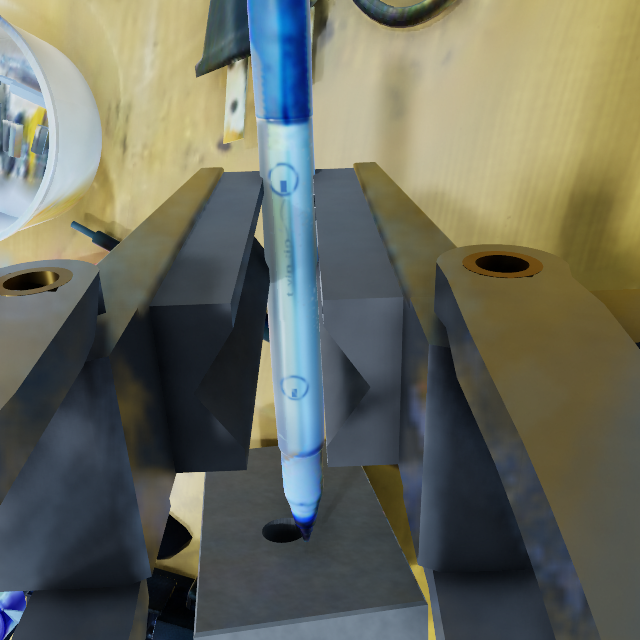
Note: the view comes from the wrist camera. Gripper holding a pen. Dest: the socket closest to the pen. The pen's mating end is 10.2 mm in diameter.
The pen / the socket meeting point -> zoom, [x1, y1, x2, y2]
[160, 370, 430, 640]
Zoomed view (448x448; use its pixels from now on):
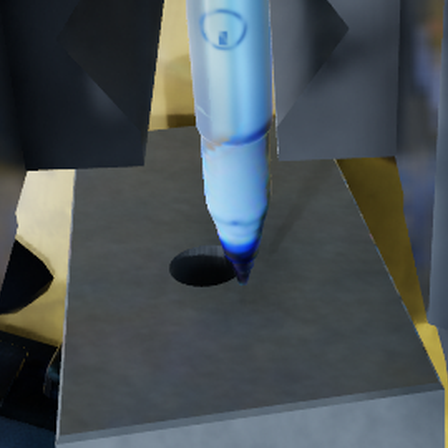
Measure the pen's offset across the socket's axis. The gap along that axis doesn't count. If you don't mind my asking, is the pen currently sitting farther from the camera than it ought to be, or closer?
closer
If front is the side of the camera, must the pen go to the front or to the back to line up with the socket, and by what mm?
To the back, 8 mm.
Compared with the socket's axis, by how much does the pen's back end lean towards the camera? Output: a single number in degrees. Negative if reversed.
12
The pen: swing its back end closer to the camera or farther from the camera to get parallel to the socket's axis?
Farther
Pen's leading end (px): (243, 284)
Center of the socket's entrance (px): (206, 265)
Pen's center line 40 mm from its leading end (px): (231, 45)
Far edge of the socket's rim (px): (205, 245)
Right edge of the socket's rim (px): (243, 262)
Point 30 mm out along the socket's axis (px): (194, 77)
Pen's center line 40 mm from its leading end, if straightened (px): (228, 16)
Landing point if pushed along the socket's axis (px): (243, 295)
